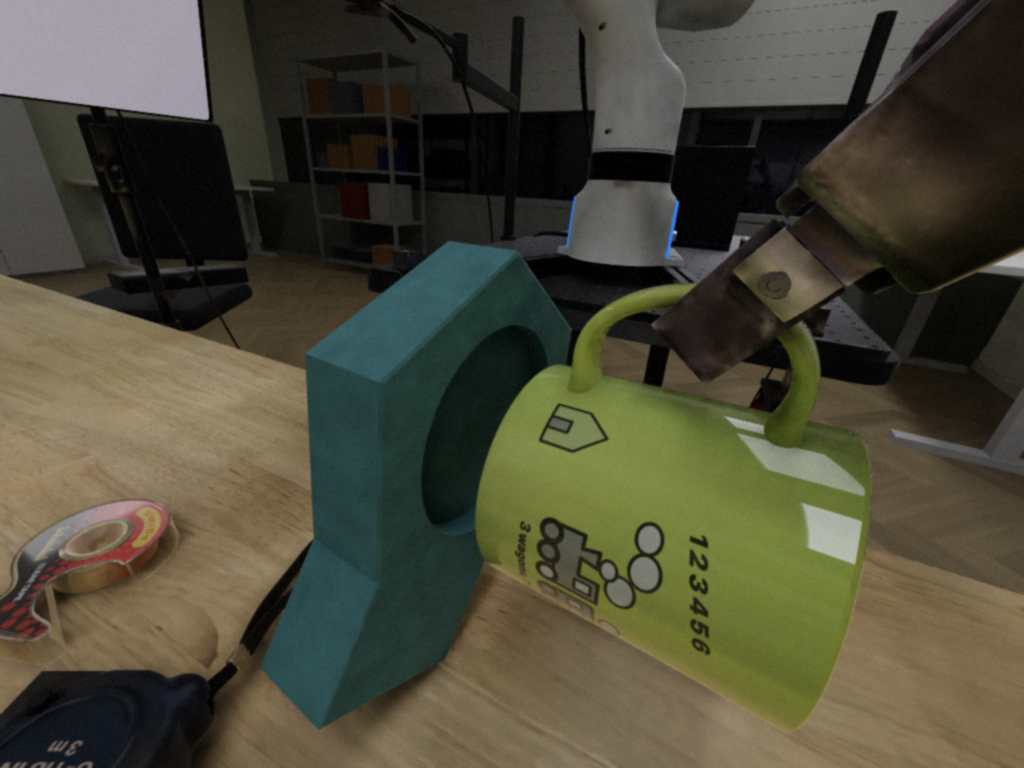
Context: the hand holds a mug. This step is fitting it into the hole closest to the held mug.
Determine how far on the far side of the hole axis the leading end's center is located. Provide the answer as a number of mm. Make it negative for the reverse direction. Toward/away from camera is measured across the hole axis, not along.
8.8

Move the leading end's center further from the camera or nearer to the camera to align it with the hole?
Nearer

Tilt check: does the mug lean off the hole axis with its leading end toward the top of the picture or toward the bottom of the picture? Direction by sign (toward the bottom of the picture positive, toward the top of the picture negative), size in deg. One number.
1

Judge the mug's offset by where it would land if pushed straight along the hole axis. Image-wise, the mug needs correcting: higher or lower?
Higher

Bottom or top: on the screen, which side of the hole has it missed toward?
bottom

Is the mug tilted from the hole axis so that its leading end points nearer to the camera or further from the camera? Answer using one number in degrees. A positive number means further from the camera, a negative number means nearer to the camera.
2

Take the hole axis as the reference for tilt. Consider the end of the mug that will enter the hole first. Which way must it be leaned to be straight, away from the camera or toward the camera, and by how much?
Toward the camera, 2°
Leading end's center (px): (536, 464)
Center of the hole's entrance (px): (497, 431)
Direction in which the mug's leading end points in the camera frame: [-0.84, -0.24, 0.49]
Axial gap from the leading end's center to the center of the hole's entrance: 17.8 mm
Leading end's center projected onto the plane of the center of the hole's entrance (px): (500, 449)
